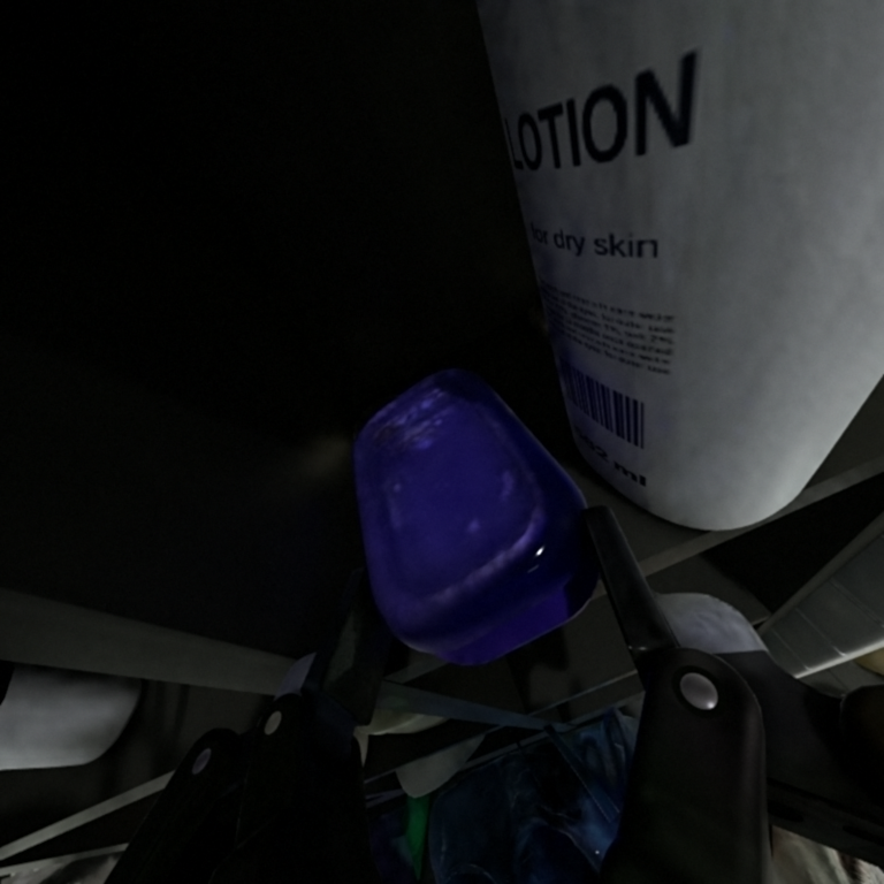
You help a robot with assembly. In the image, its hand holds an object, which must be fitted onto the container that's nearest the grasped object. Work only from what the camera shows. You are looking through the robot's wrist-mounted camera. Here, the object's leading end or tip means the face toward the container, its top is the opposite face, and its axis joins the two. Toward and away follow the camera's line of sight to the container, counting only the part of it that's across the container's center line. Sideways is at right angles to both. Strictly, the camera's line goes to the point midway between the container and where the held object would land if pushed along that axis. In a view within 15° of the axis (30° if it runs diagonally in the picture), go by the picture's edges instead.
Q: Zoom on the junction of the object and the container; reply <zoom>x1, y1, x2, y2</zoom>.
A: <zoom>180, 290, 650, 760</zoom>
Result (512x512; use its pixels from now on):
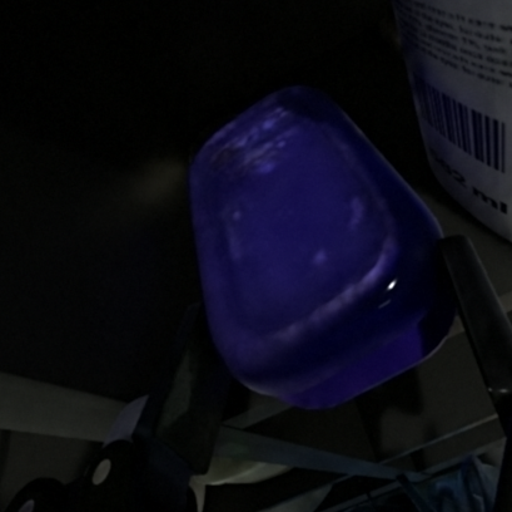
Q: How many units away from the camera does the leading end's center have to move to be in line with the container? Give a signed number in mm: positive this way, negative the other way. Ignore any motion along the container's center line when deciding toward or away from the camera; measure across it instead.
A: 0
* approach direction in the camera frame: [0.40, 0.62, 0.67]
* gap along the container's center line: 24 mm
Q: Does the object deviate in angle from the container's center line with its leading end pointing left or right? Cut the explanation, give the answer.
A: right
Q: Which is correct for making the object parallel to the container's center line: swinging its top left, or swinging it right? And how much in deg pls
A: right, 5°
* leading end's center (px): (286, 204)
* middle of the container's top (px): (311, 235)
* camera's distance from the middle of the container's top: 14.3 cm
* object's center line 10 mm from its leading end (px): (272, 189)
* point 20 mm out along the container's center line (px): (292, 208)
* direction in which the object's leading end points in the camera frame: [0.48, 0.58, 0.66]
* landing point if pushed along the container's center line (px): (310, 237)
